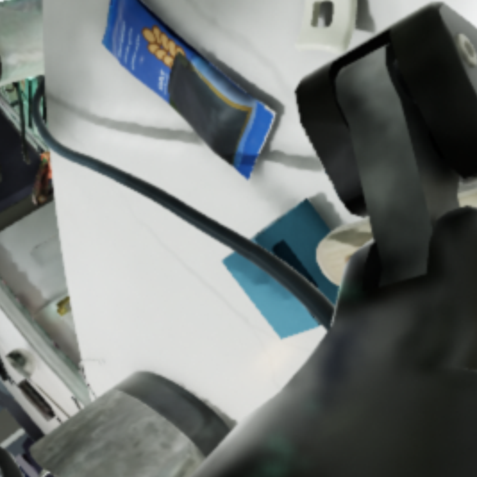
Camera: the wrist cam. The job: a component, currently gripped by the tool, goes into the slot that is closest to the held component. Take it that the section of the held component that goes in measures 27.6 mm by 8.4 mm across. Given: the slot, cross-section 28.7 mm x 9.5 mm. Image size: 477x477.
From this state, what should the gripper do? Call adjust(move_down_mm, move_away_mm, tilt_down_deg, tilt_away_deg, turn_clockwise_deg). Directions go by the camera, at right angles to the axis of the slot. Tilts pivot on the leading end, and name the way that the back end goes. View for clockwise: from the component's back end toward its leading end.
adjust(-4.3, 3.0, -10, -5, -2)
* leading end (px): x=324, y=263
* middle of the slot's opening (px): x=295, y=267
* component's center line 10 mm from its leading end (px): x=340, y=260
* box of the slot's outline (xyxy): [270, 238, 319, 297]
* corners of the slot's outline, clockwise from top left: x=270, y=248, x=283, y=238, x=319, y=286, x=307, y=297
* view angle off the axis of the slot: 36°
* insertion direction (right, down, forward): [-0.59, 0.40, 0.71]
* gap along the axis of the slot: 24.4 mm
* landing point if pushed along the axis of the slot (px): x=294, y=278
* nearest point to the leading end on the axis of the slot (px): x=324, y=252
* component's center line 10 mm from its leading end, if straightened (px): x=337, y=257
